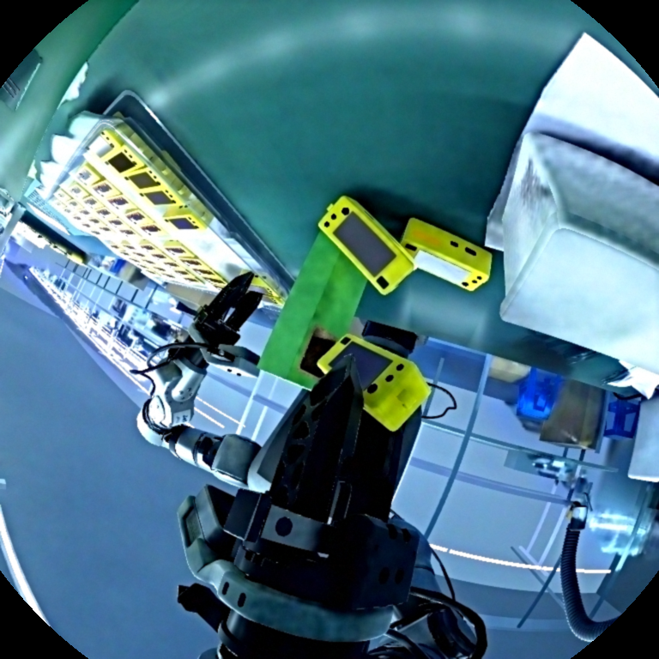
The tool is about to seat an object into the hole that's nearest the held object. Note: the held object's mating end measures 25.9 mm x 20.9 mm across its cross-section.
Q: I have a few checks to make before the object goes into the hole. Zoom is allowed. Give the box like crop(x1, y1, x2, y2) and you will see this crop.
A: crop(250, 210, 520, 480)
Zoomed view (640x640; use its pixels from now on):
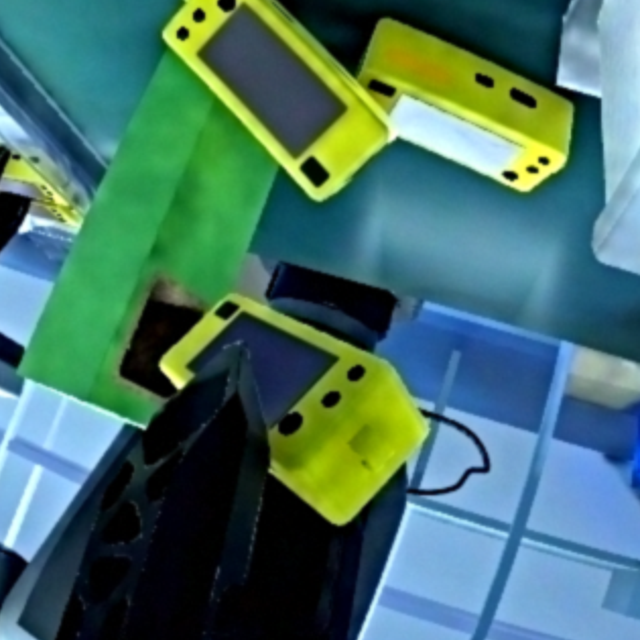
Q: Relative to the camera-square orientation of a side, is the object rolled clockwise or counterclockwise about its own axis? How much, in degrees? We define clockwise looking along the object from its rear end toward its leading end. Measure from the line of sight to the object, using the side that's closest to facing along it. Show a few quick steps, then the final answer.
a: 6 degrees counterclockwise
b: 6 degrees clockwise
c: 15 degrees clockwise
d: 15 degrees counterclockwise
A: Across its leading end, its midline runs from (178, 388) to (250, 317)
Square to the camera, that would run from (187, 395) to (242, 309)
So it's rolled about 15° clockwise
Final answer: c
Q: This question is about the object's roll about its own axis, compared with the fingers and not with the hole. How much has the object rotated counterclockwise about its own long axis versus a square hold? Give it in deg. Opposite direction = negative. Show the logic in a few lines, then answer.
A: Across its leading end, its midline runs from (178, 388) to (250, 317)
Square in the fingers, that would run from (181, 391) to (248, 314)
So it's rolled about 5° clockwise
Final answer: -5
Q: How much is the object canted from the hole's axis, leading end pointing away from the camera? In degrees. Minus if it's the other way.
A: 19
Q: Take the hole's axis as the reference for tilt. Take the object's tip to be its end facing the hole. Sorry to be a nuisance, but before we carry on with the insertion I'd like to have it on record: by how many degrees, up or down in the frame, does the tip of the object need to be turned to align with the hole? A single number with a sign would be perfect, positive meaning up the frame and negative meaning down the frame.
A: -10°
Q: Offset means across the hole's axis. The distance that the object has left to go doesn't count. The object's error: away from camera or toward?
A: Toward the camera.
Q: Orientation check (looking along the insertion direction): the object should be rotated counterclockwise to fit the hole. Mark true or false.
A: True
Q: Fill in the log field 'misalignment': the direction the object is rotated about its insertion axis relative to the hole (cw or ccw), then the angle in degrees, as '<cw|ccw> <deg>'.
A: cw 18
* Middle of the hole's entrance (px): (164, 341)
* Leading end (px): (215, 352)
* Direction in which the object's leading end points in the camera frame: [-0.41, -0.20, 0.89]
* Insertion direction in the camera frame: [-0.71, -0.11, 0.69]
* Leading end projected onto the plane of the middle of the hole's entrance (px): (152, 337)
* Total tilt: 21 degrees
